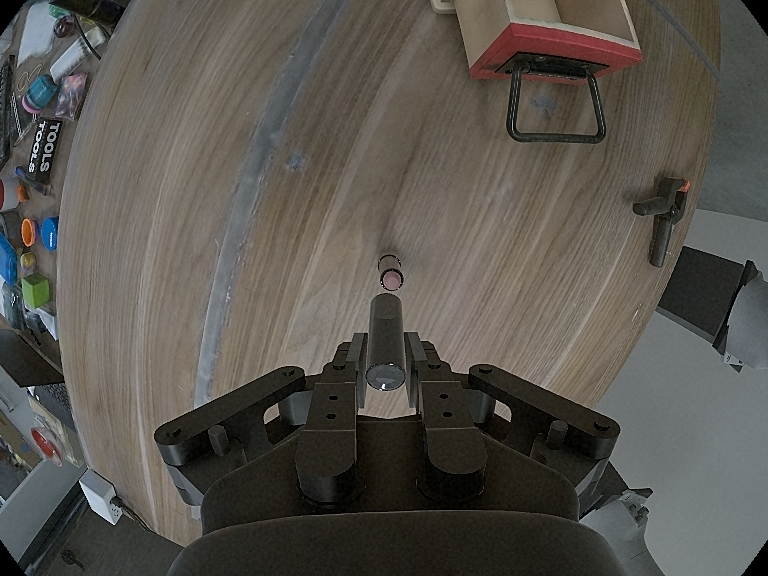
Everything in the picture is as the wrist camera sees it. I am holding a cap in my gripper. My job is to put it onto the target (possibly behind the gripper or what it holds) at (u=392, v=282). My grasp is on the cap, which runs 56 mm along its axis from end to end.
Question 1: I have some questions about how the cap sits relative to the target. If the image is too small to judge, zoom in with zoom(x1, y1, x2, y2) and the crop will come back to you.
zoom(340, 270, 440, 370)
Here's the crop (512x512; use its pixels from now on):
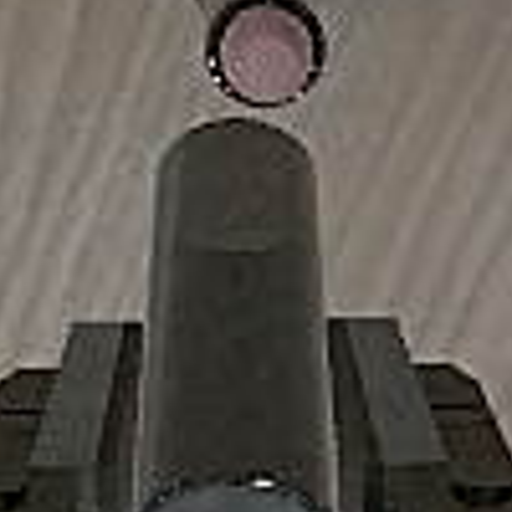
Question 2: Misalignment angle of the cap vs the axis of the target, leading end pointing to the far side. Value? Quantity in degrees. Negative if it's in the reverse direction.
-12.8
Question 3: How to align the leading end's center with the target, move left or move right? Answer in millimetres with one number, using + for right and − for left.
+5.9
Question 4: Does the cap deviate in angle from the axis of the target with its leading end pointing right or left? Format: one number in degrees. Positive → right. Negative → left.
+3.7
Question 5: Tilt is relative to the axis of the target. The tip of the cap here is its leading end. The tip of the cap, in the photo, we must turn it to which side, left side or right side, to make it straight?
left
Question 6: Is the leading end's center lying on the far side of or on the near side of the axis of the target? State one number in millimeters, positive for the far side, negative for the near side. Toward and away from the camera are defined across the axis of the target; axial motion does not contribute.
+6.2
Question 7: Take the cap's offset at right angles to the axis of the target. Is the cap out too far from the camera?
Yes
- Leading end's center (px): (236, 187)
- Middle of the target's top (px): (268, 65)
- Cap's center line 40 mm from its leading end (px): (235, 426)
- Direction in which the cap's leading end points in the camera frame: [0.01, -0.51, 0.86]
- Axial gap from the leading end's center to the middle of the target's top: 25.2 mm
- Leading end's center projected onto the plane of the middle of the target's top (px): (229, 118)
